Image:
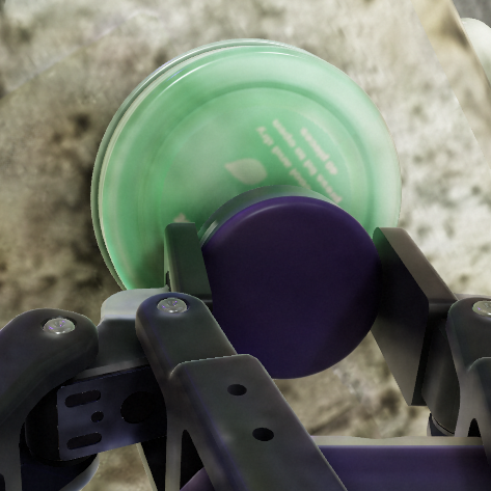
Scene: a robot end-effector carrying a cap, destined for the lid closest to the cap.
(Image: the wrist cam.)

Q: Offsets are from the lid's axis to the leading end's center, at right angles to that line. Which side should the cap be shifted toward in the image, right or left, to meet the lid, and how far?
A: Left, 3.4 mm
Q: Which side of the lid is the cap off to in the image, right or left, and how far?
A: Right, 3.4 mm
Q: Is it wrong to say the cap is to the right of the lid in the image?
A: No
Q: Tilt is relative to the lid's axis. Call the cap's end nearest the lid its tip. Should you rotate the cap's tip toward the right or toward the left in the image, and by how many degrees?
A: Toward the left, 5.8°
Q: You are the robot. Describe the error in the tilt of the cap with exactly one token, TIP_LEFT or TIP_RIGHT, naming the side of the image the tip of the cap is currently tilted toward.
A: TIP_RIGHT
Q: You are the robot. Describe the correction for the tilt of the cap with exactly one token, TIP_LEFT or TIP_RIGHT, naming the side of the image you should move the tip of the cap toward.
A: TIP_LEFT
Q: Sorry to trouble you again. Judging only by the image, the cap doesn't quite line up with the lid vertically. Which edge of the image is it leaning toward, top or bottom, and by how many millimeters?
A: Bottom, 14.4 mm
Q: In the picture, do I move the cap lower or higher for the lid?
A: Move it higher in the picture.
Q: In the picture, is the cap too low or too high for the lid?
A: It's too low in the picture.
